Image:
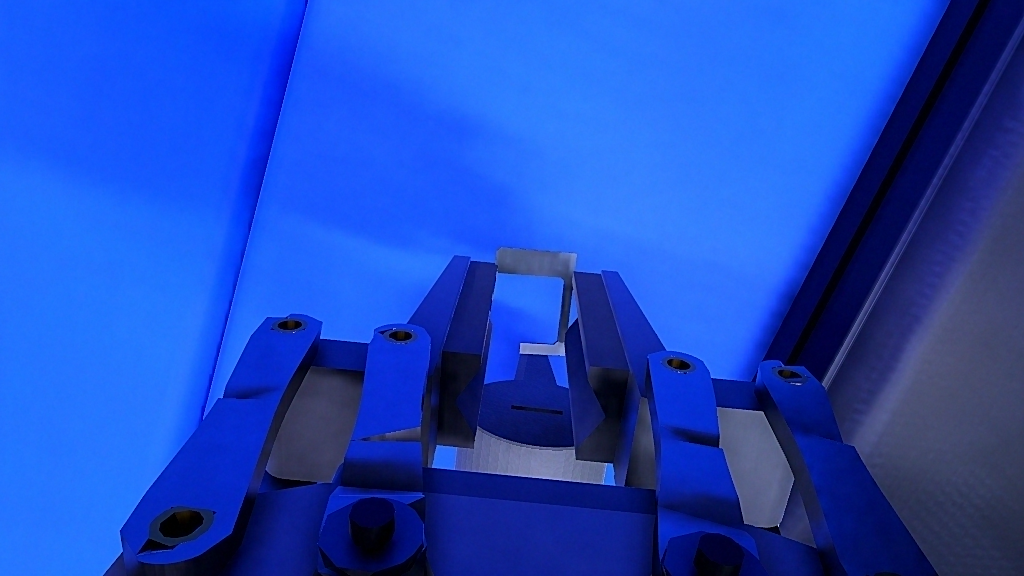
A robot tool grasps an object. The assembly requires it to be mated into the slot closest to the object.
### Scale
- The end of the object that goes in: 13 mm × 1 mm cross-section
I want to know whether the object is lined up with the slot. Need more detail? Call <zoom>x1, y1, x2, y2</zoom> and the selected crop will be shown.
<zoom>390, 230, 640, 480</zoom>
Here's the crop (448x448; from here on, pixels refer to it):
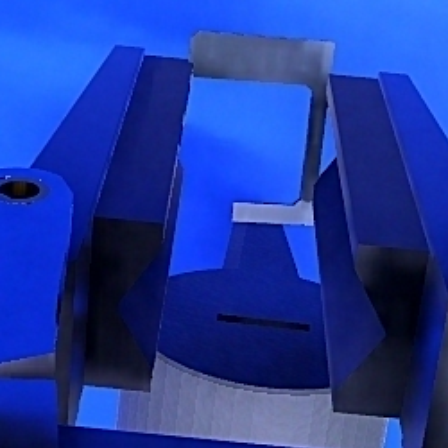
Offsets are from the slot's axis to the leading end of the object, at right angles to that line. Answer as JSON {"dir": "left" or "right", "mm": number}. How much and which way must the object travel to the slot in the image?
{"dir": "right", "mm": 0.8}
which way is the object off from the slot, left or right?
left
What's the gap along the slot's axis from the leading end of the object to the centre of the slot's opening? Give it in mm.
14.8 mm
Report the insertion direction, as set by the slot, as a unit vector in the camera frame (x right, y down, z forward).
[-0.11, 0.96, 0.24]
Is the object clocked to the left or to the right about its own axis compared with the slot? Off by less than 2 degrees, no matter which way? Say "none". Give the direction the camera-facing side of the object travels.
Right
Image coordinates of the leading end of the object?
[272, 222]
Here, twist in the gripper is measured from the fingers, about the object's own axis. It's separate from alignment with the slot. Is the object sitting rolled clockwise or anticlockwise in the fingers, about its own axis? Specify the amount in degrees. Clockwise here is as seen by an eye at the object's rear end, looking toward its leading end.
Anticlockwise, 10 degrees
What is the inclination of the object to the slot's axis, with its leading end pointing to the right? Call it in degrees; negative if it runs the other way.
1
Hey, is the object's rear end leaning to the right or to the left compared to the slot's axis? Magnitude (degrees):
Left, 1 degree
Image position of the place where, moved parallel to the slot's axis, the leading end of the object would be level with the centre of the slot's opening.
[260, 309]
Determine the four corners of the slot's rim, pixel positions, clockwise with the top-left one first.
[217, 314], [309, 324], [310, 331], [217, 320]
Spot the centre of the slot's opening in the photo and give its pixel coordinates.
[263, 322]
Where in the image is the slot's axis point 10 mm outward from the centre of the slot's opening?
[271, 262]
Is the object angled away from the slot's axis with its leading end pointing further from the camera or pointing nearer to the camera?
Nearer
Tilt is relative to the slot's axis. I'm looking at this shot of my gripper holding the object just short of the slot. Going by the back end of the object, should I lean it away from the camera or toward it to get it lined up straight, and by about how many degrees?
Toward the camera, 4°
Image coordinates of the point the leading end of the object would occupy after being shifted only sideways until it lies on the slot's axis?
[275, 233]
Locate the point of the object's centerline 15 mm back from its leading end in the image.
[282, 128]
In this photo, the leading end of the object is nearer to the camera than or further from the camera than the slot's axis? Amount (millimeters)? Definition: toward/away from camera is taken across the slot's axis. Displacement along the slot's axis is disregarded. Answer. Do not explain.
Further, 4.8 mm
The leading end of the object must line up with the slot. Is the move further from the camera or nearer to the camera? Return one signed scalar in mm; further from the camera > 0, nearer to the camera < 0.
-4.8
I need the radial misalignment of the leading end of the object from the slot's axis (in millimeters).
4.8 mm
